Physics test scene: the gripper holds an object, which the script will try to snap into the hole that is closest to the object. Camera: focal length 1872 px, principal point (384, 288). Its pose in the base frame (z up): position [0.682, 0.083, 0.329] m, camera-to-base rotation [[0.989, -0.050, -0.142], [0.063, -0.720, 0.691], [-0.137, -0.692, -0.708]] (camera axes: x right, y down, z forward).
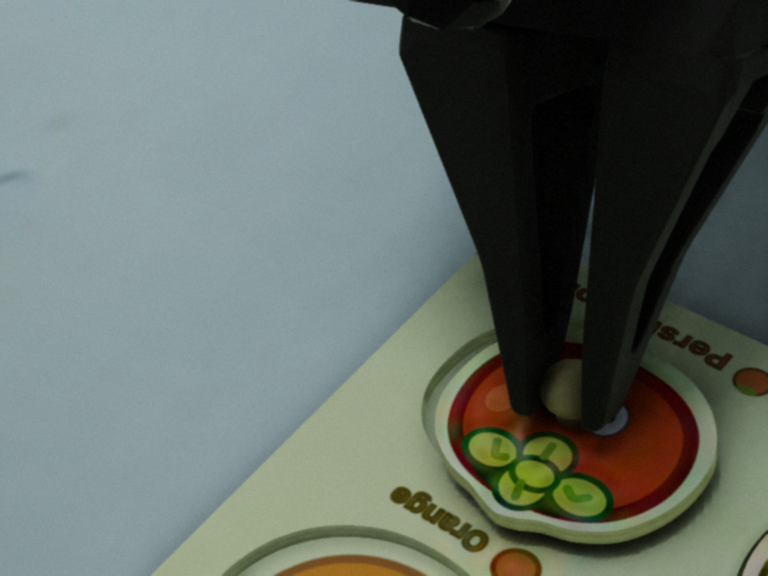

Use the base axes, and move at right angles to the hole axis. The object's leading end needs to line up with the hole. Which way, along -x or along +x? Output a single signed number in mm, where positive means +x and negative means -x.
-3
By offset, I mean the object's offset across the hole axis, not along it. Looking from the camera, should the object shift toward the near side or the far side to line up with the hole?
Far side
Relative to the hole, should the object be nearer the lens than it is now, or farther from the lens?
Farther
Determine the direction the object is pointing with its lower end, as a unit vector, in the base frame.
[-0.01, 0.01, -1.00]
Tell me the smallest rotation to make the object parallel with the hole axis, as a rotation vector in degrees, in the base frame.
[-1, 0, 0]
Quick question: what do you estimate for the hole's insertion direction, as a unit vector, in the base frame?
[0.00, 0.00, -1.00]
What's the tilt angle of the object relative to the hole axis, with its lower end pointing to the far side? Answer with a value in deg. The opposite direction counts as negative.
+1
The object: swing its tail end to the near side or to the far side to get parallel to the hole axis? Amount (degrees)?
1 degree to the far side
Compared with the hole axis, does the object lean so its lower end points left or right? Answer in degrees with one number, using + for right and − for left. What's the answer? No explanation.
0
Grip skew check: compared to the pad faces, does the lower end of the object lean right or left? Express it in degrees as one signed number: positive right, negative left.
0
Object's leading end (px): (574, 439)
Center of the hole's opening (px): (559, 412)
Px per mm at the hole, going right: 5.1
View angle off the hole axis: 40 degrees
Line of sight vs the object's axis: 39 degrees
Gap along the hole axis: 6 mm
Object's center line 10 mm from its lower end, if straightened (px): (571, 404)
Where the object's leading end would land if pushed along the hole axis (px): (576, 457)
